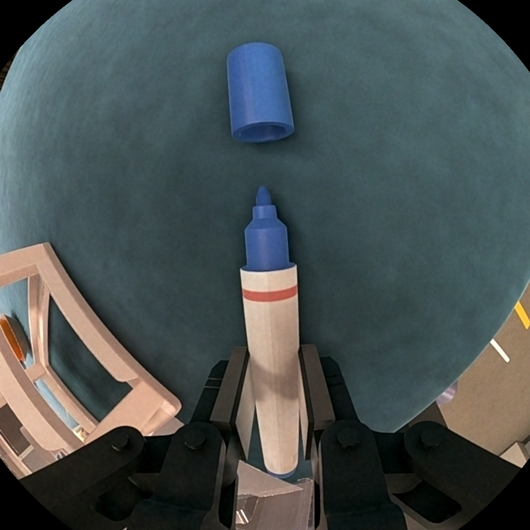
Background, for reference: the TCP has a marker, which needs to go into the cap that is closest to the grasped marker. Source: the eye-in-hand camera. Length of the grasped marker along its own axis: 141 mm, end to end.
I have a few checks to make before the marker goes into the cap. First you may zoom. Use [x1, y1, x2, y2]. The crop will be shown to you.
[170, 70, 380, 280]
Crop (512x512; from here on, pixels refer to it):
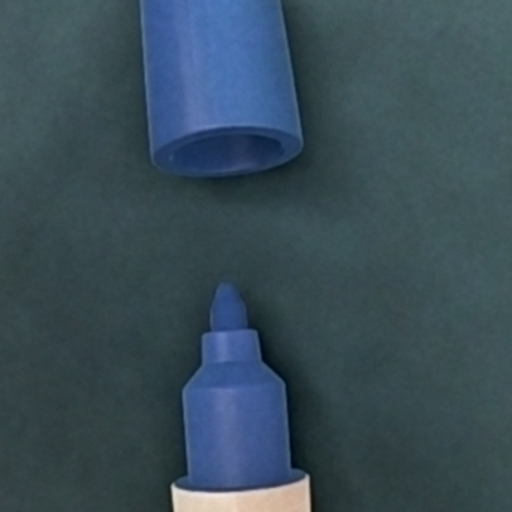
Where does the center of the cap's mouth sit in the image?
x=227, y=155
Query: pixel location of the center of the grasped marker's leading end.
x=226, y=283
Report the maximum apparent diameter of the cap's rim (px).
112 px
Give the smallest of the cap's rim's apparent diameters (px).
36 px
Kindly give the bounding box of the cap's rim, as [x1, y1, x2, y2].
[171, 135, 282, 172]
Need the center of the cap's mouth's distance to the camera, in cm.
7.3 cm
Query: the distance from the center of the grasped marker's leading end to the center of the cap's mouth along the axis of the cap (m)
0.016 m
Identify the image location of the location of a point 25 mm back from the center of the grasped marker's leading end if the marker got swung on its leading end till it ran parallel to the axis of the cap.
x=244, y=470
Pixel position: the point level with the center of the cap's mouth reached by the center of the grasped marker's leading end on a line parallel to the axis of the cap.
x=213, y=165
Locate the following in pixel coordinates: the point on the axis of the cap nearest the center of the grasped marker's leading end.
x=240, y=278
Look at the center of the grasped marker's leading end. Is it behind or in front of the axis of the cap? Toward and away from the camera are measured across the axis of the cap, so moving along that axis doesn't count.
Behind
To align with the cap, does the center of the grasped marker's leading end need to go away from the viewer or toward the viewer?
Toward
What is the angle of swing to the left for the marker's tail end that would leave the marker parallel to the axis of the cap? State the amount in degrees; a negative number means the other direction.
-1
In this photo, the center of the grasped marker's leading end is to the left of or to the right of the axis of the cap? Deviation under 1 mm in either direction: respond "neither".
Left
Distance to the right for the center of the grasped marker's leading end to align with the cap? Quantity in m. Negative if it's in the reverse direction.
0.002
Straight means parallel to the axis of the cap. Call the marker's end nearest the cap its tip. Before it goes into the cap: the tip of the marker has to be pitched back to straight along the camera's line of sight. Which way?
Toward the lens
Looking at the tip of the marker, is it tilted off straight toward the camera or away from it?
Away
